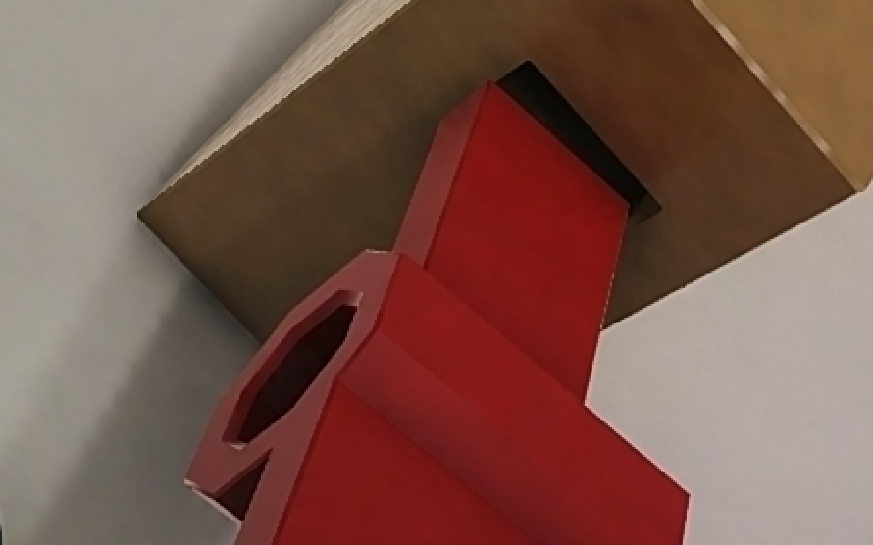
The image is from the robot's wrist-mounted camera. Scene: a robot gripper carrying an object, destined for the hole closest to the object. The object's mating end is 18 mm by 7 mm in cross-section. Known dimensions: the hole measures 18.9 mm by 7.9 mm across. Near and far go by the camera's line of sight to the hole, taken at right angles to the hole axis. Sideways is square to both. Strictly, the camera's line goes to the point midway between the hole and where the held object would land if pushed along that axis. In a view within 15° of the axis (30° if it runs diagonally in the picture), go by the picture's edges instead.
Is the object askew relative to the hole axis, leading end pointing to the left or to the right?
Left

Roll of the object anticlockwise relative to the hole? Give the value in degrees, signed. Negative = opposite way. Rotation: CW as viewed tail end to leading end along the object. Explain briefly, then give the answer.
Across its leading end, its midline runs from x=464, y=99 to x=605, y=224
Matched to the hole, that would run from x=465, y=98 to x=604, y=224
So it's rolled about 1° anticlockwise
=> 1

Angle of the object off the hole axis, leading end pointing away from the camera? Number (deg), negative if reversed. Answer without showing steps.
14

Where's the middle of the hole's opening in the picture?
x=571, y=151

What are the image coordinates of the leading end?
x=536, y=162

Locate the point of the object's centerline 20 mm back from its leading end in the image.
x=498, y=289

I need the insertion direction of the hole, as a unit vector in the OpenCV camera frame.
[0.41, -0.58, 0.71]

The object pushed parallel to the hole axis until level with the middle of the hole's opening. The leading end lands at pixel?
x=552, y=141
